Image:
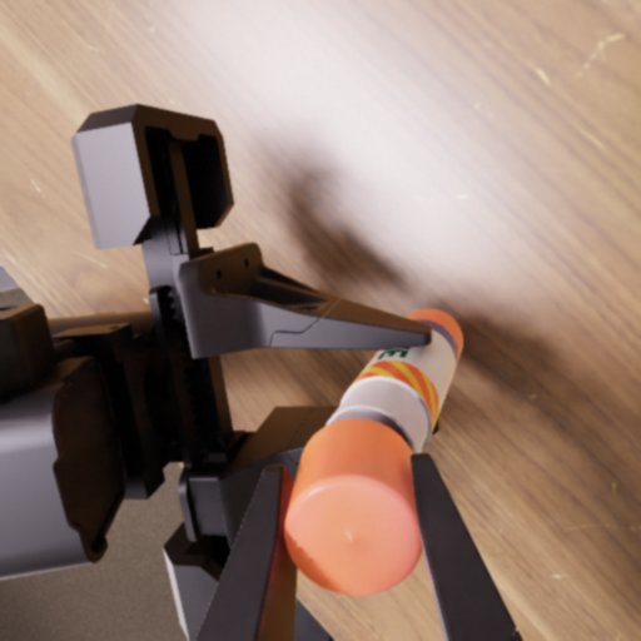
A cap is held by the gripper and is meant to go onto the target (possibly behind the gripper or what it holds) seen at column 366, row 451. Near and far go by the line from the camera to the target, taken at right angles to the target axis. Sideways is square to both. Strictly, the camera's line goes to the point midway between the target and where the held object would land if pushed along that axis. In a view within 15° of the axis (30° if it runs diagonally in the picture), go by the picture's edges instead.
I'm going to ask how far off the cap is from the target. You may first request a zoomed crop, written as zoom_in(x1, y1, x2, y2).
zoom_in(230, 360, 480, 610)
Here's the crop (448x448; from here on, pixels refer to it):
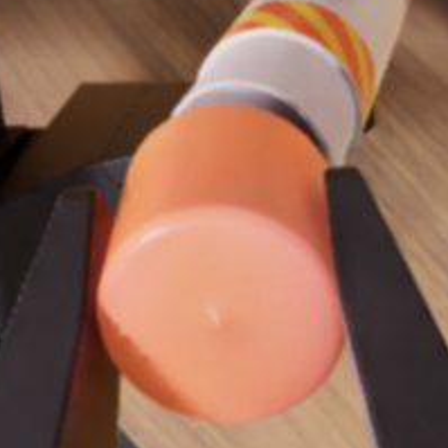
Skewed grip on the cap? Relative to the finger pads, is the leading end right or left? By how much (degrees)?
0 deg
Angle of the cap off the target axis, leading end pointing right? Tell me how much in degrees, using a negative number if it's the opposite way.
-13
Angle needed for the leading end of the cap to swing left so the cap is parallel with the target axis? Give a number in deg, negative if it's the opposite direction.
-13
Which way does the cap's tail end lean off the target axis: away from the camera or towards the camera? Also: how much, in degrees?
7 deg towards
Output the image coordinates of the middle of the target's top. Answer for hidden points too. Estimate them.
[245, 163]
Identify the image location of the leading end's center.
[229, 199]
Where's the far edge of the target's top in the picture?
[210, 227]
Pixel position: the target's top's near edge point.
[283, 94]
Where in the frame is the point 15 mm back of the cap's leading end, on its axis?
[224, 268]
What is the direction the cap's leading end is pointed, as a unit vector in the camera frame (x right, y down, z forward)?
[0.10, -0.26, 0.96]
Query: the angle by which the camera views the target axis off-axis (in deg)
33
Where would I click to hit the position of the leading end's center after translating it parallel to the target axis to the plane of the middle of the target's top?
[248, 163]
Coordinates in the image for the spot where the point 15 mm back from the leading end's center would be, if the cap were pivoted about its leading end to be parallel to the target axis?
[192, 265]
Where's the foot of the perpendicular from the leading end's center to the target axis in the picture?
[225, 198]
